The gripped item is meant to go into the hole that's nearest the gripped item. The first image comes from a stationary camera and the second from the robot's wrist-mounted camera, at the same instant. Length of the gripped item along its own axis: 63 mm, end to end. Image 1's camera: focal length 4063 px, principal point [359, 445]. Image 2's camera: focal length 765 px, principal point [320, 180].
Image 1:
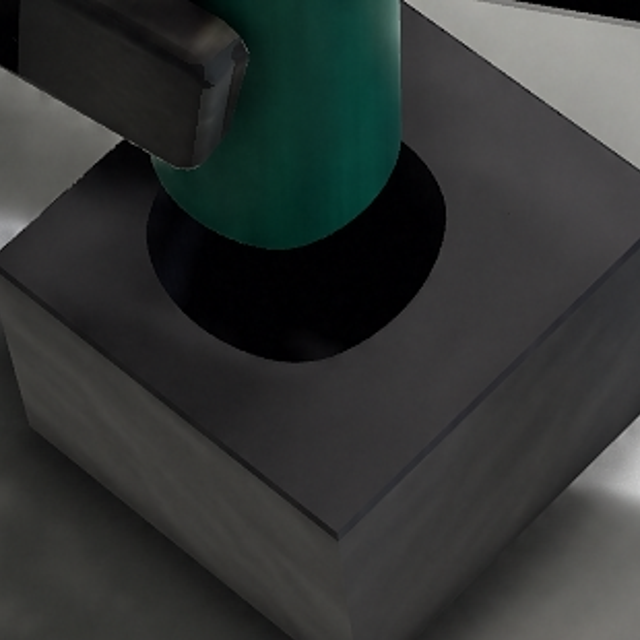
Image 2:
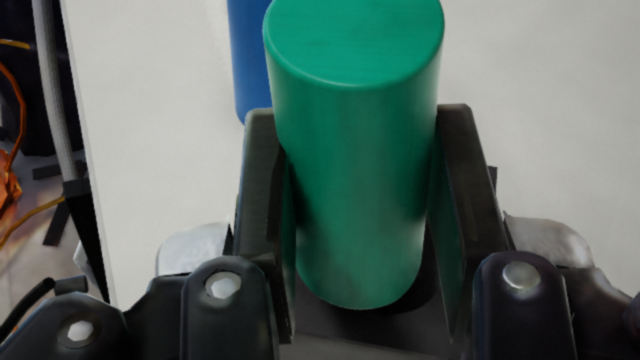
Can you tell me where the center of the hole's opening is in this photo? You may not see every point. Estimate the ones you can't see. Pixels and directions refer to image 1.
[296, 232]

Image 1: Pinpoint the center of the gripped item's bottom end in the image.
[275, 150]

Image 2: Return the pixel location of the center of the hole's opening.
[378, 248]

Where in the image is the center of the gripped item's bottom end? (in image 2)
[359, 253]

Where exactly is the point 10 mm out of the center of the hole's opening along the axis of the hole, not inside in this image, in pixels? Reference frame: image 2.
[382, 222]

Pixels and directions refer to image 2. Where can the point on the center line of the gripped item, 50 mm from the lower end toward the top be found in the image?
[355, 82]

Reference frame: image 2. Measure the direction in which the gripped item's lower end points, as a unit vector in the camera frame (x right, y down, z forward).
[0.05, 0.63, 0.78]

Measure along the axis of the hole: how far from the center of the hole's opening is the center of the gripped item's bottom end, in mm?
6 mm

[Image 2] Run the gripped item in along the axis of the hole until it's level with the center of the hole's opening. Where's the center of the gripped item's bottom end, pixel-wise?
[357, 268]

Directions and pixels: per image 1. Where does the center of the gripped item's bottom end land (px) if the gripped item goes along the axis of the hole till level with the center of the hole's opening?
[280, 180]

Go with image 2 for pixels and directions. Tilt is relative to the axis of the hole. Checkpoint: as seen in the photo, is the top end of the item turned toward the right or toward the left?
left

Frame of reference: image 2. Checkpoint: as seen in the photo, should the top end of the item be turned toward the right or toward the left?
right

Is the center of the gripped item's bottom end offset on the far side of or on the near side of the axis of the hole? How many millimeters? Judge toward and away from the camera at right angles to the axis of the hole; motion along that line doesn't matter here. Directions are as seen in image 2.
near side, 6 mm

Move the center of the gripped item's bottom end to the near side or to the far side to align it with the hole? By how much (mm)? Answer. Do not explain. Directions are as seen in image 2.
far side, 6 mm

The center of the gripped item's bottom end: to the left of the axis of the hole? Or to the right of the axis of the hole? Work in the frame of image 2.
left

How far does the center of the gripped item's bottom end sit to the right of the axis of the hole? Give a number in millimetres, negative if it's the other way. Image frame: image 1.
-1

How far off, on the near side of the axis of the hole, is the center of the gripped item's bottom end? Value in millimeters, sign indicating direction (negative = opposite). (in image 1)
-7

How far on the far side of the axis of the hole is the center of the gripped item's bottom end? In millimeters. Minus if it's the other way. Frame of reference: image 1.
+7
